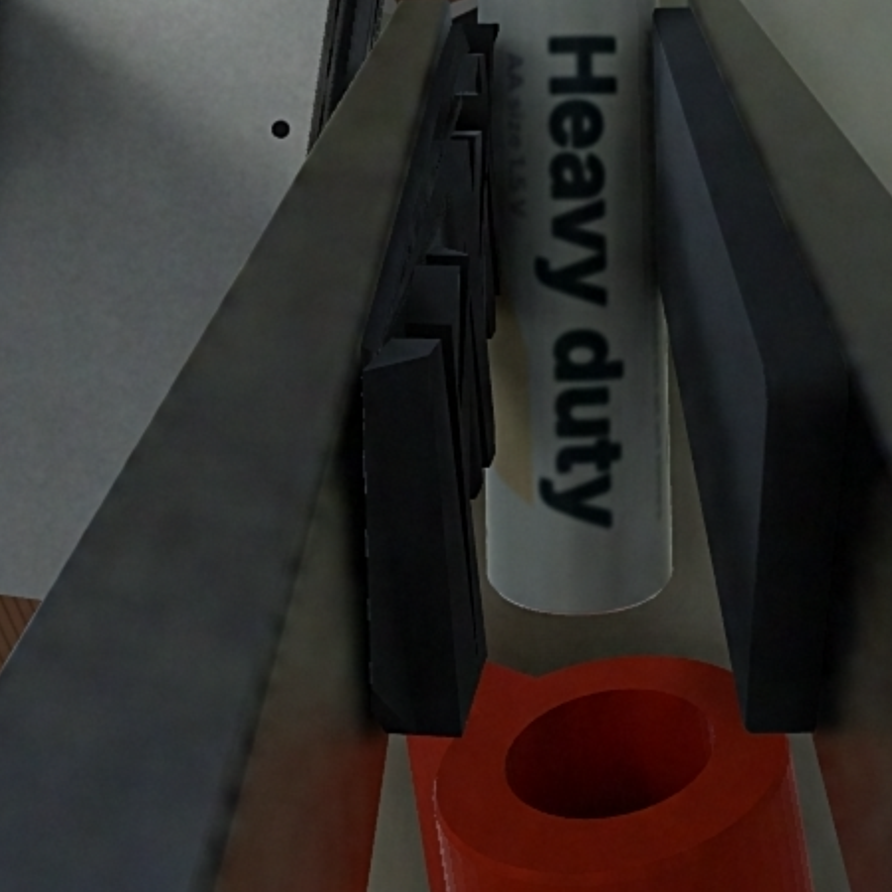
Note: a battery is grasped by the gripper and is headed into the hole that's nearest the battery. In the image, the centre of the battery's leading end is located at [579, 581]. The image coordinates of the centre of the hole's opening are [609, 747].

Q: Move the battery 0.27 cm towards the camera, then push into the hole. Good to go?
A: No. Tilt the battery's tail end 8 degrees left, pivoting on its leading end. Then make that move, and push it straight in.
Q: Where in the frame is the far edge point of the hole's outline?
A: [599, 691]
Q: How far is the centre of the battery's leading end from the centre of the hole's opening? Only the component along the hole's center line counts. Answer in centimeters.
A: 1.13 cm
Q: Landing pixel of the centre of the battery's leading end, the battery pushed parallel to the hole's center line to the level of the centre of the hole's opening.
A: [603, 727]
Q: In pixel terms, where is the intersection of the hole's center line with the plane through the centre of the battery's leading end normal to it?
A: [584, 596]
